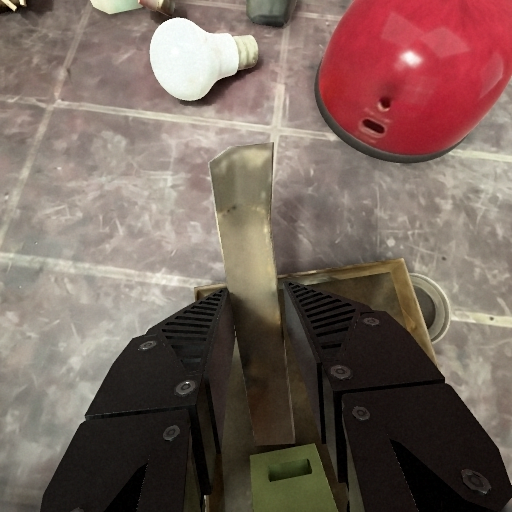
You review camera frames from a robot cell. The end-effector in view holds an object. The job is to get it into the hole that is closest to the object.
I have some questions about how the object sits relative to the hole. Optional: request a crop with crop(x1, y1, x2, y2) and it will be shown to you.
crop(160, 272, 400, 512)
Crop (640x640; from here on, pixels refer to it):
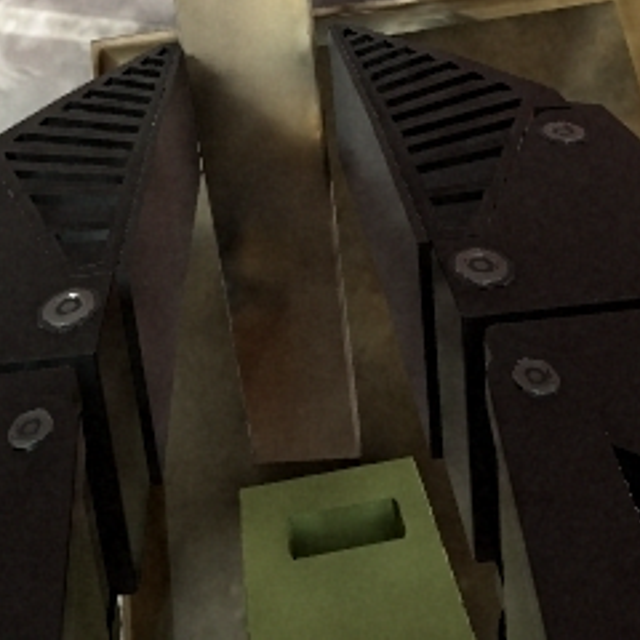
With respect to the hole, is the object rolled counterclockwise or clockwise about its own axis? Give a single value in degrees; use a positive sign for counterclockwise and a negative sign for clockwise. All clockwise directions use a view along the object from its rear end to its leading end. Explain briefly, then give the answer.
Across its leading end, its midline runs from x=255, y=450 to x=361, y=449
Matched to the hole, that would run from x=255, y=459 to x=359, y=440
So it's rolled about 11° clockwise
Answer: -11
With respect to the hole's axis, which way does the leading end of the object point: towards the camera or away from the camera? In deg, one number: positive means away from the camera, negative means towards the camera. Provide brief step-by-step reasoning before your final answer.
Leading end at x=307, y=449
50 mm back along its center line: x=277, y=231
If it were straight, that would be at x=276, y=231
The difference has a component of 0.3 px towards the camera
At about 2.96 px/mm, that's 0.3 / 2.96 = 0.1 mm
Its rear end leans asin(0.1 / 50) = 0° that way
Answer: 0
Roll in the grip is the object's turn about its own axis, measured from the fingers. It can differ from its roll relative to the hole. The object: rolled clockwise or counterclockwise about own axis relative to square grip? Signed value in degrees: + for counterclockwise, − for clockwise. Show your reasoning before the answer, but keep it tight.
Across its leading end, its midline runs from x=255, y=450 to x=361, y=449
Square in the fingers, that would run from x=255, y=456 to x=360, y=443
So it's rolled about 7° clockwise
Answer: -7
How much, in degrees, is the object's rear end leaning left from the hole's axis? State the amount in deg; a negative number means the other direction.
0
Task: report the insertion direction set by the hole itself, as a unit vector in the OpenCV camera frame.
[0.13, 0.98, 0.18]
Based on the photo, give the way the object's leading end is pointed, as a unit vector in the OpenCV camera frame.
[0.13, 0.98, 0.18]
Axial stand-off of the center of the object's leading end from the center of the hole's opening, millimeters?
19.6 mm
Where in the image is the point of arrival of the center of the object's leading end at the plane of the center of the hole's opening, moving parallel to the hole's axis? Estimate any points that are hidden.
x=318, y=528
